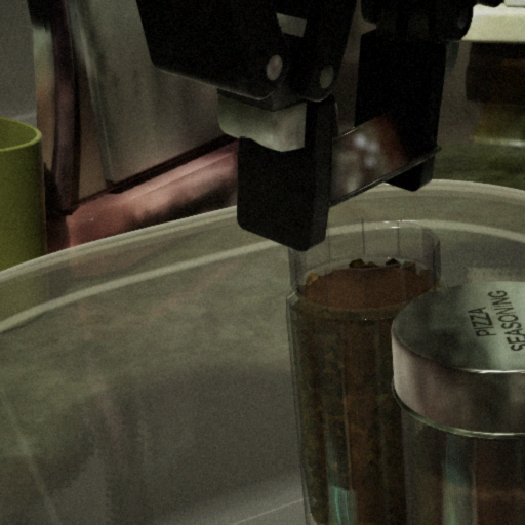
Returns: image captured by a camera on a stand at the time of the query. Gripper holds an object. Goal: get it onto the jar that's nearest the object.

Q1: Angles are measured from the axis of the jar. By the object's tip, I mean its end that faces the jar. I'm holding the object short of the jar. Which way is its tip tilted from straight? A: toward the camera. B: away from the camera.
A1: A

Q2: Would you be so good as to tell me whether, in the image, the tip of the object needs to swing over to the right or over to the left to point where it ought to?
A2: It needs to swing 21.5° over to the left.

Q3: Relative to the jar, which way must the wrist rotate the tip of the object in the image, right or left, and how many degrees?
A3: Left, 21.5 degrees

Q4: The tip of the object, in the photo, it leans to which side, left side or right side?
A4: right
